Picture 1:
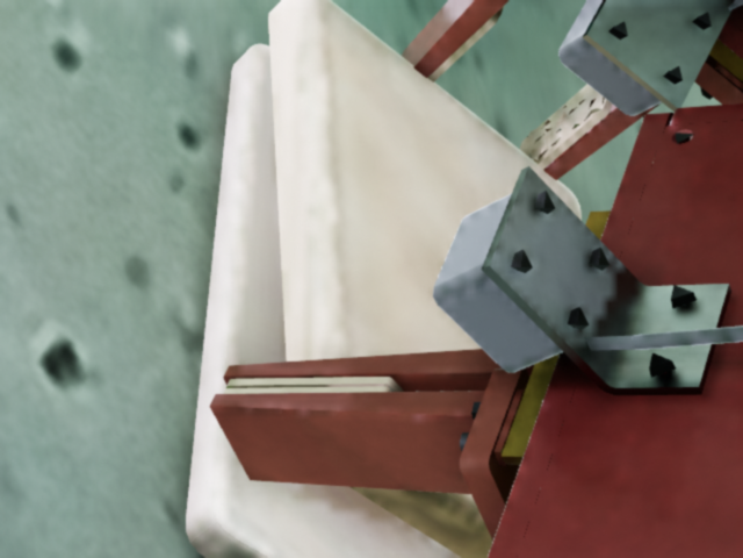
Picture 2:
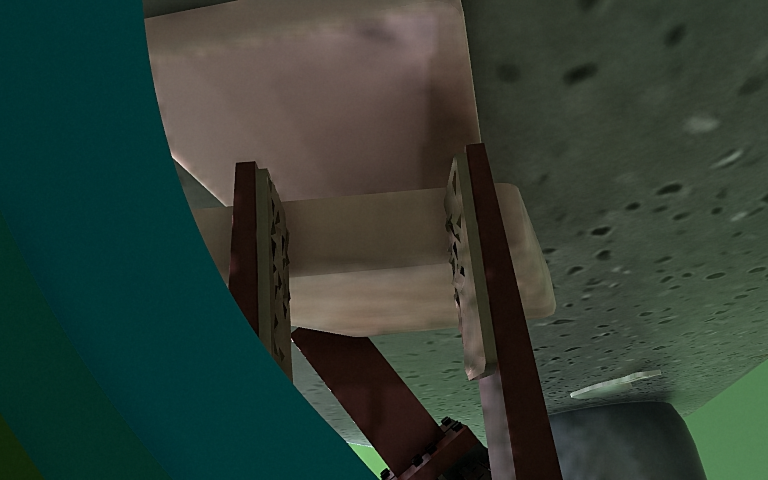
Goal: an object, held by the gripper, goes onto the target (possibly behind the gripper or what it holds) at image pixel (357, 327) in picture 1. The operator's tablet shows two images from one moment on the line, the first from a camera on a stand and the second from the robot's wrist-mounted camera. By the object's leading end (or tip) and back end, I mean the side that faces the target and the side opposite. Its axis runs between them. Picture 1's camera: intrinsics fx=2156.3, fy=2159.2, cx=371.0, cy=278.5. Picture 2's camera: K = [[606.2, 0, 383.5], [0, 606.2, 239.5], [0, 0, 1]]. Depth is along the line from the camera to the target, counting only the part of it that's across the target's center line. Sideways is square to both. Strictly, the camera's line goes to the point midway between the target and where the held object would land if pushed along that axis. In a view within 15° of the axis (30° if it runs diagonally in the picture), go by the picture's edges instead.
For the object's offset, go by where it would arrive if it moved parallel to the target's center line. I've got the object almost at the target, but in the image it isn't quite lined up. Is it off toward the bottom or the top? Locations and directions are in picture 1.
bottom
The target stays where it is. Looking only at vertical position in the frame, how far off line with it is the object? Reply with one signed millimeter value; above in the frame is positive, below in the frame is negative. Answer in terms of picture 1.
-3.8 mm
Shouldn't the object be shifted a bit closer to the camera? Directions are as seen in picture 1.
Yes
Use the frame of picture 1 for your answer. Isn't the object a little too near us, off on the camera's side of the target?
No
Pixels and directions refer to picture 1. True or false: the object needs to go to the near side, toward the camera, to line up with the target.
True
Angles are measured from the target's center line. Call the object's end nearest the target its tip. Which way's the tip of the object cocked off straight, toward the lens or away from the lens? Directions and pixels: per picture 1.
Away
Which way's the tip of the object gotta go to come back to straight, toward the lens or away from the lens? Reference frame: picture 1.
Toward
